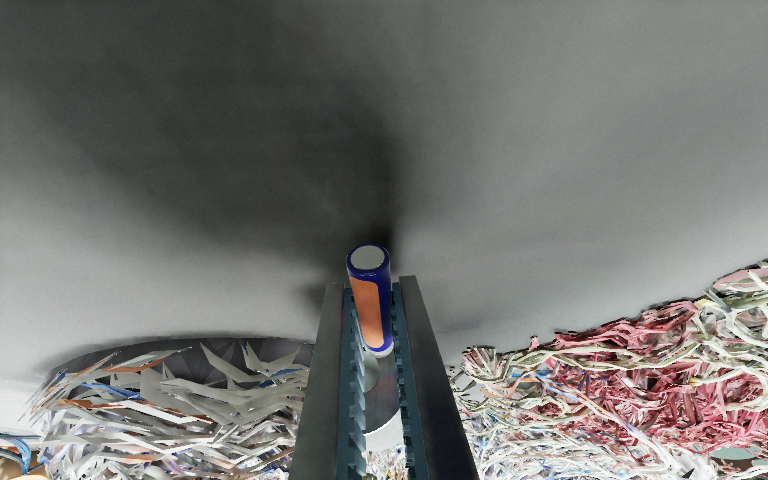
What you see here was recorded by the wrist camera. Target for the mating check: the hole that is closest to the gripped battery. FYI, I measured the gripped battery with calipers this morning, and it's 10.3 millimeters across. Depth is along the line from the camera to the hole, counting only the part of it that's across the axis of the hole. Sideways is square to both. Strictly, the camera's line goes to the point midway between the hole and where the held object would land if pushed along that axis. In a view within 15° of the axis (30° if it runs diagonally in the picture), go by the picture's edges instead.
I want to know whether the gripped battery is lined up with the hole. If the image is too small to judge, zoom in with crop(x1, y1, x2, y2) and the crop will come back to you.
crop(300, 250, 480, 430)
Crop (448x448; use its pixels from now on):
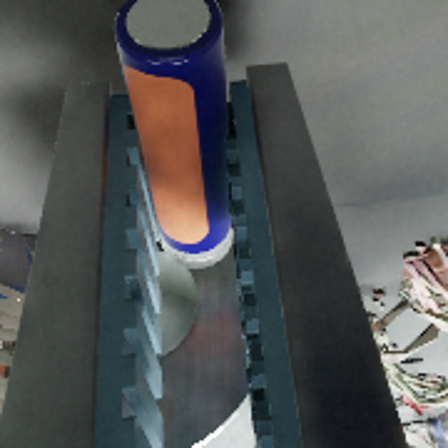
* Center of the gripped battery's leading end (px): (197, 236)
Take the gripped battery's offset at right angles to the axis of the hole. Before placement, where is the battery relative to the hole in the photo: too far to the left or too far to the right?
It's too far to the right.
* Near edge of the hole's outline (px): (167, 352)
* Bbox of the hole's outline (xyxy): [98, 251, 197, 360]
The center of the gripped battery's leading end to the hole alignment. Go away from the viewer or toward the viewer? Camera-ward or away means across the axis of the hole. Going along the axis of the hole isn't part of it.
Toward
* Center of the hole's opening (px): (147, 302)
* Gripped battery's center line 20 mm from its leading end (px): (187, 159)
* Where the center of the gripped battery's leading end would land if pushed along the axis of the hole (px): (198, 239)
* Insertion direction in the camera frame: [0.13, 0.70, 0.70]
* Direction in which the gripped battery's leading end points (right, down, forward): [0.05, 0.74, 0.67]
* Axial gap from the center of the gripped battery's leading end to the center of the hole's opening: 1.0 mm
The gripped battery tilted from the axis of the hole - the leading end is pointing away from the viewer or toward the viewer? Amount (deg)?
Toward, 1°
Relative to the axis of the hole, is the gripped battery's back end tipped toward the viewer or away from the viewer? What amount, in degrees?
Away, 1°
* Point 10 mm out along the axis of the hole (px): (131, 275)
